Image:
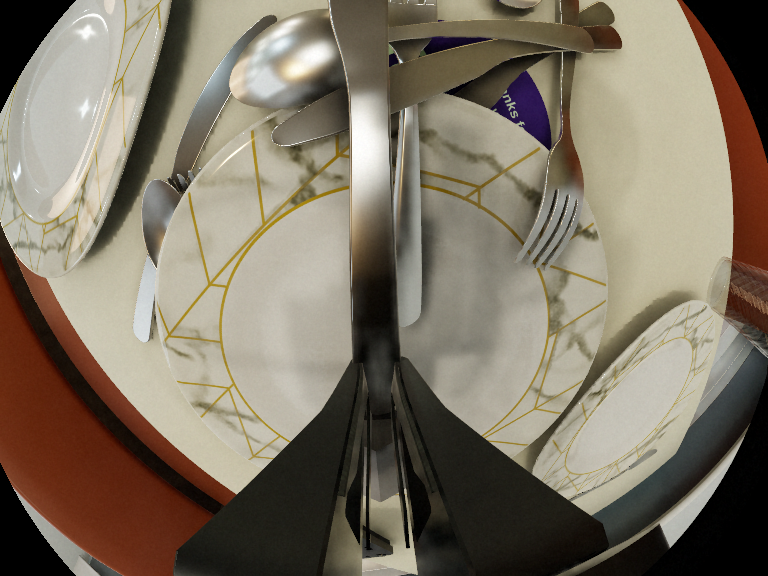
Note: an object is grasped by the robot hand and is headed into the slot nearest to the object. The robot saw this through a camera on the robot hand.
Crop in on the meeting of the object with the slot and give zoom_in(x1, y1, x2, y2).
zoom_in(260, 260, 450, 450)
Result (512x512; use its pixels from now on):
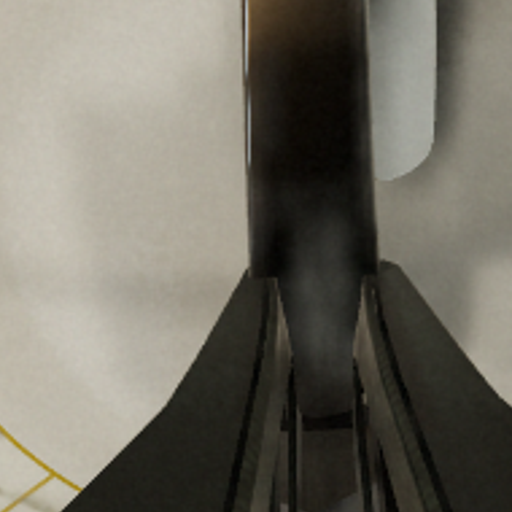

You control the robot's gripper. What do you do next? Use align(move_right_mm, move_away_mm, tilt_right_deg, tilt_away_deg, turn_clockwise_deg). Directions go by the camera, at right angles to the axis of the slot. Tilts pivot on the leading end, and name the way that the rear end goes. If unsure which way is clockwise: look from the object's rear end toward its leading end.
align(-2.0, 0.9, 0, 3, 0)

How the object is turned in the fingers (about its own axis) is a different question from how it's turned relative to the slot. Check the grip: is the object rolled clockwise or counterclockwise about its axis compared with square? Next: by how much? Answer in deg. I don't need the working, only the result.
1 degree clockwise
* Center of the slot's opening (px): (308, 419)
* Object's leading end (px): (321, 409)
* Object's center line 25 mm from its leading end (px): (314, 274)
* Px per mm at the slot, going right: 7.0
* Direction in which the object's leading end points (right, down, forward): [0.03, 0.91, 0.42]
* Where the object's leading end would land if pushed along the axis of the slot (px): (322, 422)
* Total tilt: 3 degrees
